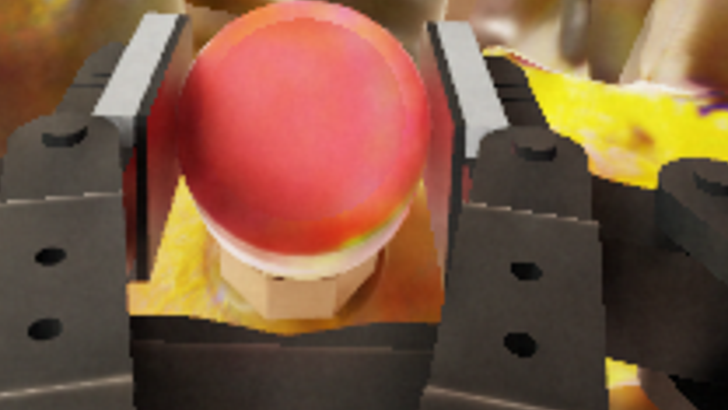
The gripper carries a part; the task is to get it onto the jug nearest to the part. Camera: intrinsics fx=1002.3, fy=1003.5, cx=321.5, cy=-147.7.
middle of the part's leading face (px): x=303, y=156
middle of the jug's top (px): x=299, y=199
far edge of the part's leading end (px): x=308, y=45
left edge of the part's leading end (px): x=188, y=151
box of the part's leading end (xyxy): [188, 46, 418, 279]
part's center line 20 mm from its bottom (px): x=304, y=119
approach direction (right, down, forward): [-0.04, 0.72, 0.70]
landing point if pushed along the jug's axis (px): x=300, y=228
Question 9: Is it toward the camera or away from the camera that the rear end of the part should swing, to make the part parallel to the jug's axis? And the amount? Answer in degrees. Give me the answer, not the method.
away, 15°
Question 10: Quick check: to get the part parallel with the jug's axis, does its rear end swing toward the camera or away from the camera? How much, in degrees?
away, 15°
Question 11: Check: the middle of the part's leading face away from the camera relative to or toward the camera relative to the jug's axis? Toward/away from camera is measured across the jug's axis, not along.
toward
